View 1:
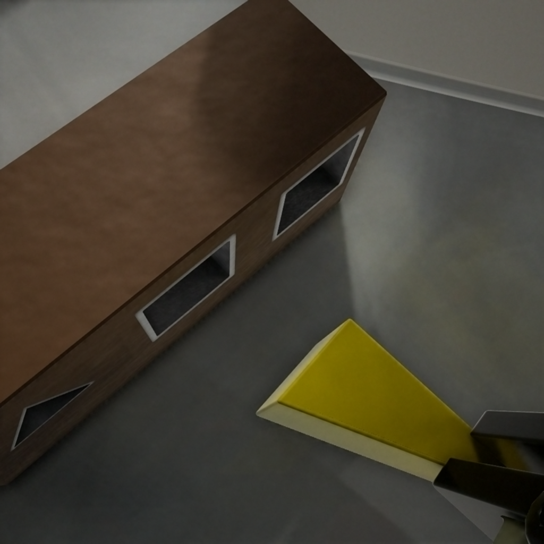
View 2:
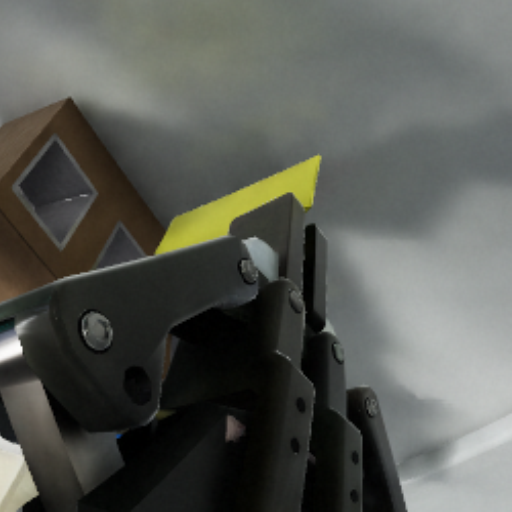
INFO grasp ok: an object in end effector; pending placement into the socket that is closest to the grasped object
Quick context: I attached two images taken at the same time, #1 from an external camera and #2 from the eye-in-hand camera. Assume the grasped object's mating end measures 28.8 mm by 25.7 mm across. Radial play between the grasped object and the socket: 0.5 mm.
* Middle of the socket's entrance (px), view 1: [191, 291]
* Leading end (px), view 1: [299, 368]
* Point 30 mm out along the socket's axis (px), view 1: [269, 378]
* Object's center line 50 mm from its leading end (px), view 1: [458, 517]
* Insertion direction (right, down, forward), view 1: [-0.68, -0.71, 0.18]
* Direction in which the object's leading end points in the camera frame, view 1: [-0.73, -0.68, 0.09]
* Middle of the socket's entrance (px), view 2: [124, 275]
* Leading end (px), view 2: [180, 267]
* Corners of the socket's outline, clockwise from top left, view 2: [119, 226], [154, 270], [128, 324], [89, 279]
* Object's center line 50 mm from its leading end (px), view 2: [308, 221]
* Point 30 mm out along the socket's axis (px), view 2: [187, 264]
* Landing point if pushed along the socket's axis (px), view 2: [108, 279]
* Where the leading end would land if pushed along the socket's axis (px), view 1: [207, 268]
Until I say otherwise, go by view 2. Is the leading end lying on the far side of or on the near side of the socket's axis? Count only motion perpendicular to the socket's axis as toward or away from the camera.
Near side
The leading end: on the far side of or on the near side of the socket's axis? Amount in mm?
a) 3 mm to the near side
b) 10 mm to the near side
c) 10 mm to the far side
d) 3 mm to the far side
b
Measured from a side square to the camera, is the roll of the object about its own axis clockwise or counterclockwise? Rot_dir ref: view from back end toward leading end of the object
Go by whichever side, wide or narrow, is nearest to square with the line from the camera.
Counterclockwise
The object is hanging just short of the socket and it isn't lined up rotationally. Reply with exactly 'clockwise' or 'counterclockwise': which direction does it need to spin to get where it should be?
counterclockwise
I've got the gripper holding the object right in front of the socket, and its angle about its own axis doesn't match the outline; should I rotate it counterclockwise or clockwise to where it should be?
Rotate it 6° counterclockwise.
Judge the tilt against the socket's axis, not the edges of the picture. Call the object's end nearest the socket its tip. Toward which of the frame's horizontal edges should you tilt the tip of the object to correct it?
Toward the top edge
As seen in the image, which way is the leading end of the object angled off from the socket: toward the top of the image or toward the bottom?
bottom
